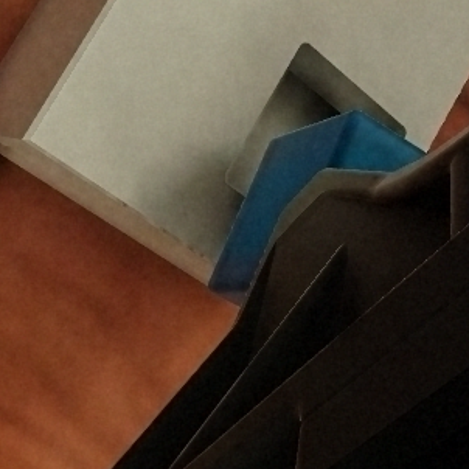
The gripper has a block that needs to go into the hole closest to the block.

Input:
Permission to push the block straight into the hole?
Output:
No. Tilt the block's back end 11.0 degrees down in the image and 6.6 degrees away from the camera, pivoting on its leading end. Roll it 3.6 degrees clockwise, as seen from its back end. Shift the block 18.4 mm up in the image and 7.6 mm away from the camera. Then guide it straight in.
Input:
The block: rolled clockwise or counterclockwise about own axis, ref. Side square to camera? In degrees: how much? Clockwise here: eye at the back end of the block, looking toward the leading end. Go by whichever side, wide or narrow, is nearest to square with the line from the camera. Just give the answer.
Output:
32.5 degrees clockwise
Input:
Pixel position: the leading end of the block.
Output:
(306, 249)
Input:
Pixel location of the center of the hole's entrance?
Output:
(320, 154)
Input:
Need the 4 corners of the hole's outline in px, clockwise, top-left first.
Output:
(303, 39), (408, 130), (335, 262), (221, 180)
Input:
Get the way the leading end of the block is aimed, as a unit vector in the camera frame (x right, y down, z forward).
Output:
[-0.45, 0.03, 0.89]
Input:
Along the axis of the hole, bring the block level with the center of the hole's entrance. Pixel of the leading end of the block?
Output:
(270, 240)
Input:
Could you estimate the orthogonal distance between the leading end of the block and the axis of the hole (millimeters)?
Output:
19.9
